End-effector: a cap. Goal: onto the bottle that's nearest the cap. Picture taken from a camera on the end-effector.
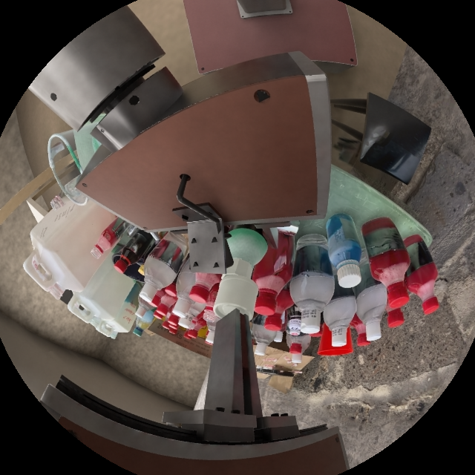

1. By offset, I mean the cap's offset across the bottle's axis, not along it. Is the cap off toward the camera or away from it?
toward
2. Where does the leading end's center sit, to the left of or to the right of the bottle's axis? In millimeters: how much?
4.9 mm right
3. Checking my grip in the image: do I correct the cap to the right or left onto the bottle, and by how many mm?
Left, 4.9 mm
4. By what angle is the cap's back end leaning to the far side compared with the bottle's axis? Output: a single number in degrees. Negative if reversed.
-8
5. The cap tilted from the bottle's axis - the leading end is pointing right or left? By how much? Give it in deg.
2 deg left
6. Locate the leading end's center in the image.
(239, 286)
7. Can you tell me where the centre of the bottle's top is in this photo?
(234, 281)
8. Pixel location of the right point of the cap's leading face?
(257, 291)
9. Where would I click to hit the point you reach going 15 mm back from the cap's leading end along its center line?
(235, 301)
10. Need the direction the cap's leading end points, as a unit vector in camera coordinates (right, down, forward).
[0.19, -0.59, 0.79]
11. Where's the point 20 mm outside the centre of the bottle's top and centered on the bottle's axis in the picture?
(228, 300)
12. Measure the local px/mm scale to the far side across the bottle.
0.6
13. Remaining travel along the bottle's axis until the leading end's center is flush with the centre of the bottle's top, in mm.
10.7 mm
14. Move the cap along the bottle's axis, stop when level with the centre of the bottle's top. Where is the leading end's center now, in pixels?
(242, 275)
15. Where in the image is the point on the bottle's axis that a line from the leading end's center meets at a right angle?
(231, 291)
